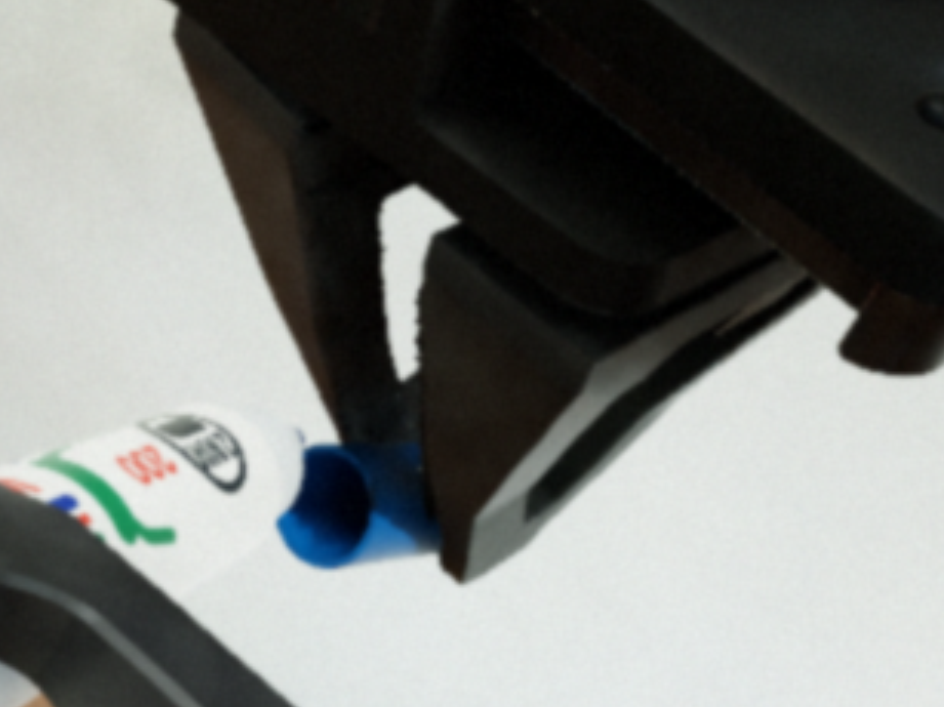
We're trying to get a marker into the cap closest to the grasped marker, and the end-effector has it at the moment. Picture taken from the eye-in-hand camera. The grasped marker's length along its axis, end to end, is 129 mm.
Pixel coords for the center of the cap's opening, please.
[323, 506]
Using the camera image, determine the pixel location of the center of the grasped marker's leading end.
[295, 438]
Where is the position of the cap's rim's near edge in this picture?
[370, 505]
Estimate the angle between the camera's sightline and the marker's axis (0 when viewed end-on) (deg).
20 degrees
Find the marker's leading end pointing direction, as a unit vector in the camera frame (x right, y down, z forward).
[0.34, -0.23, 0.91]
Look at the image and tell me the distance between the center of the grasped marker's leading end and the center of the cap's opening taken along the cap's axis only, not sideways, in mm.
12.9 mm
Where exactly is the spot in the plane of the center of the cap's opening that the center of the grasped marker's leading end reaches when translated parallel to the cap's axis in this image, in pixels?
[357, 438]
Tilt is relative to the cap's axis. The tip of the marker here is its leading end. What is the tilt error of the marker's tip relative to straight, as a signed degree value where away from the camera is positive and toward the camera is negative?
+17°
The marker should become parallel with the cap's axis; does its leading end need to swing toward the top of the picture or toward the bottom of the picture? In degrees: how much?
Down, 9 degrees
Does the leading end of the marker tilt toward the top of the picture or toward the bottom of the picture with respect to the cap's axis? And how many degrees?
Up, 9 degrees
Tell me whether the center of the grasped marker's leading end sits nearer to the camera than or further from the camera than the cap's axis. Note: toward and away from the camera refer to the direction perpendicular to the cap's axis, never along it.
Nearer
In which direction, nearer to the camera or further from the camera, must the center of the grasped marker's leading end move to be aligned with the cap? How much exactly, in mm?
Further, 5.3 mm
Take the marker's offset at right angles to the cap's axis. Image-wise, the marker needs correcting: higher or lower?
Lower
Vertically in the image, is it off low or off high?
High
